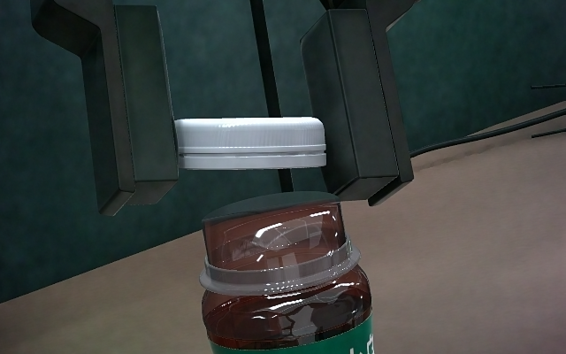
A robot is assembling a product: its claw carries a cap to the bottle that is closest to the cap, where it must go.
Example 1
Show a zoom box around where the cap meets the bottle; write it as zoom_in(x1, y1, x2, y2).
zoom_in(130, 4, 480, 354)
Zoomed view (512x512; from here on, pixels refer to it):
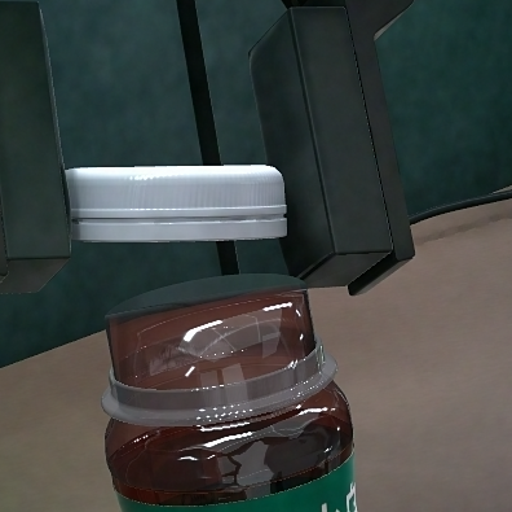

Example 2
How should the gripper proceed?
Tilt the cap's tail end 8° to the left and 11° nearer to the camera, pivoting on its lower end. Shift the cap 4.1 mm to the right and 5.1 mm nearer to the camera. Then guide it straight on.
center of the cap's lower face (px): [170, 237]
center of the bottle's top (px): [205, 302]
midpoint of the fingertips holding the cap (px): [188, 298]
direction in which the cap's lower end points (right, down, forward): [0.02, 1.00, 0.04]
